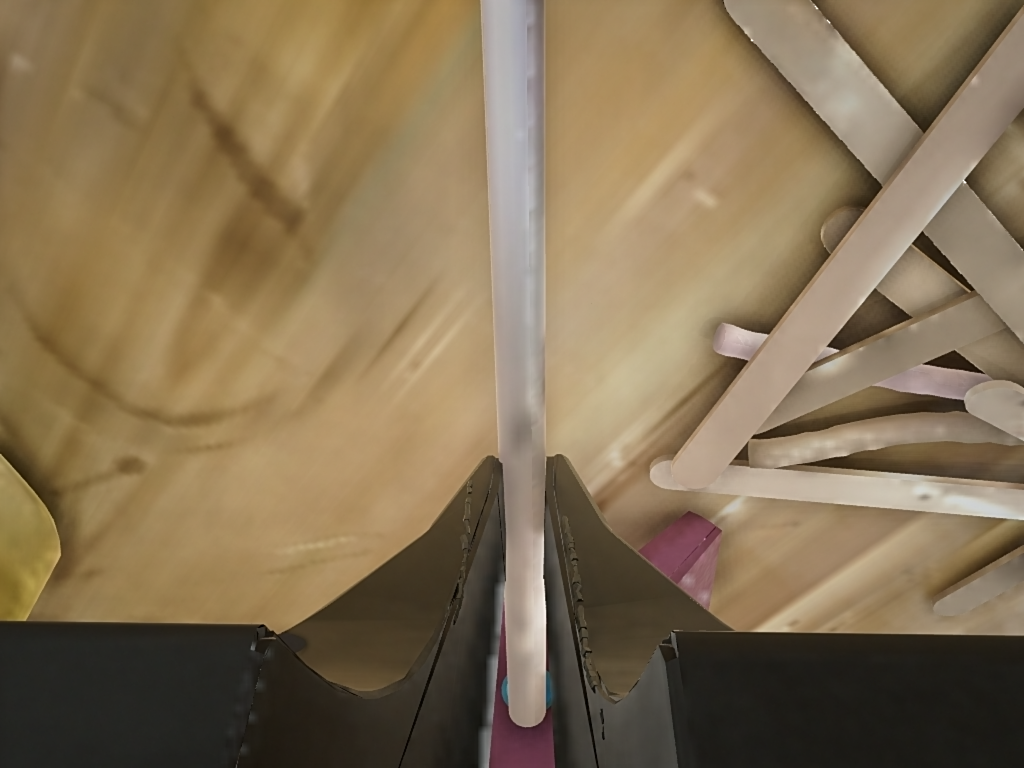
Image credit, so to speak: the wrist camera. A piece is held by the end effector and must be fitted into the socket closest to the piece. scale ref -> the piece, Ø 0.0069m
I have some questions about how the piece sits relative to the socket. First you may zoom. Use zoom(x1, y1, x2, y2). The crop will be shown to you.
zoom(390, 540, 610, 760)
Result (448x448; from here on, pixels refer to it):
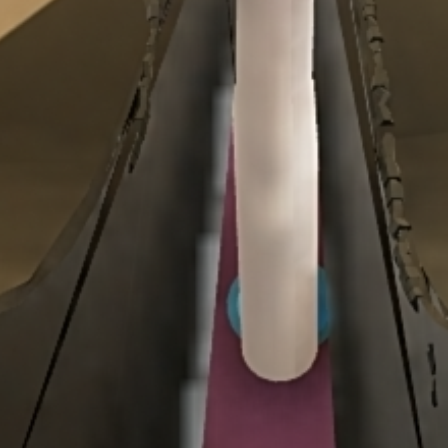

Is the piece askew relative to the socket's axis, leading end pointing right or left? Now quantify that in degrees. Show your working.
Leading end at (279, 349)
30 mm back along its center line: (275, 137)
If it were straight, that would be at (273, 153)
The difference has a component of 2.7 px right
At about 12.02 px/mm, that's 2.7 / 12.02 = 0.2 mm
Its tail end leans asin(0.2 / 30) = 0° that way
Final answer: 0°

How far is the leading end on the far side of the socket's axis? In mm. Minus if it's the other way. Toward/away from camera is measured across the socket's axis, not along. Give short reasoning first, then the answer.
Leading end at (279, 349), socket at (283, 304)
Gap along the axis ≈ 2.3 mm
Pushed straight in, it lands at (280, 363)
Its miss has a component of 58.7 px closer to the camera
Scale that way ≈ 9.5 px/mm
Offset = 58.7 / 9.5 = 6.2 mm
Final answer: -6.2

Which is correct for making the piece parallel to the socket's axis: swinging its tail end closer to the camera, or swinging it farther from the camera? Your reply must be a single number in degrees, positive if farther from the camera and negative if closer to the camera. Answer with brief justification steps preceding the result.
If it were straight, the piece would be seen about 31° from end-on
It's seen about 34° from end-on
Its tail end leans 34 - 31 = 3° farther from the camera, so its leading end points closer to the camera
Final answer: -3

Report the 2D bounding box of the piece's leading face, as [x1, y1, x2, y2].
[242, 317, 317, 383]

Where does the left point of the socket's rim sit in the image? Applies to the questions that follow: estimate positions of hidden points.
(237, 305)

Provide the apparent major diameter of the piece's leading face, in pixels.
75 px

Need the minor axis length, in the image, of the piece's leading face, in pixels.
66 px

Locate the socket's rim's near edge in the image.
(285, 346)

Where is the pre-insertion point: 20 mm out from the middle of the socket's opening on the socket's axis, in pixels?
(280, 179)

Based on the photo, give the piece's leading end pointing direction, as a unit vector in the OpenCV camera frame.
[0.02, 0.80, 0.60]

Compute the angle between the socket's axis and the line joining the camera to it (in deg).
32°
